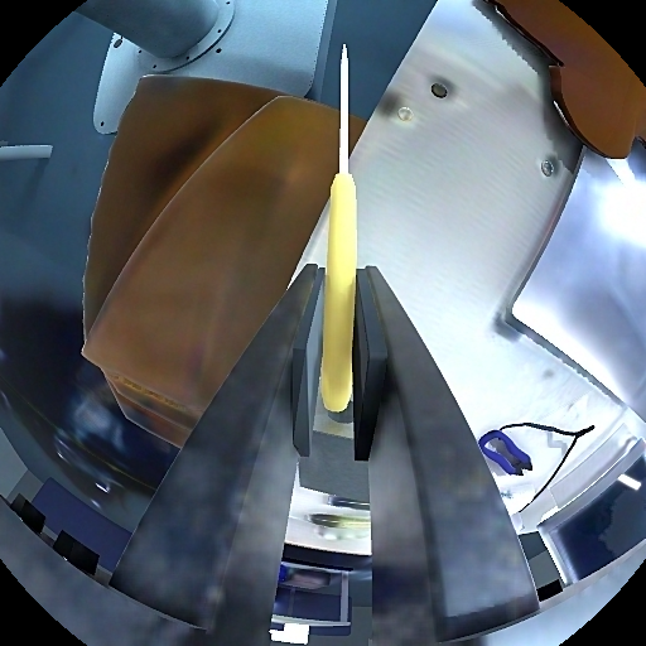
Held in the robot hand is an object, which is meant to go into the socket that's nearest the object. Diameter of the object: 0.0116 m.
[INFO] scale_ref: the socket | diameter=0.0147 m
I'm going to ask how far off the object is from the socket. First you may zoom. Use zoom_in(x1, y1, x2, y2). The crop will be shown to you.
zoom_in(250, 310, 390, 450)
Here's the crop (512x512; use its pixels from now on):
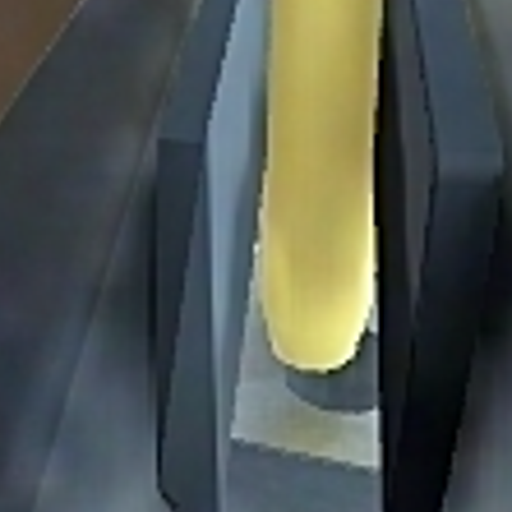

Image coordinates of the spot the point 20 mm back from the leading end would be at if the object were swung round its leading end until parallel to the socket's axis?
(322, 206)

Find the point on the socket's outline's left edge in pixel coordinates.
(280, 362)

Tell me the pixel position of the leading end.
(313, 356)

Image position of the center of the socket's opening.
(345, 367)

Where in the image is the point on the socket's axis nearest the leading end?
(347, 346)

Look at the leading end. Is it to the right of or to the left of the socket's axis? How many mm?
3.6 mm left

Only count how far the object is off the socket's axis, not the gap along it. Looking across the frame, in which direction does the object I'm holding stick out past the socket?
To the left.

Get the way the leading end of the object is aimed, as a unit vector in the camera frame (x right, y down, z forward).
[-0.01, 0.92, 0.40]

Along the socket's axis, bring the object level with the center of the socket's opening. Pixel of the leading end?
(312, 378)
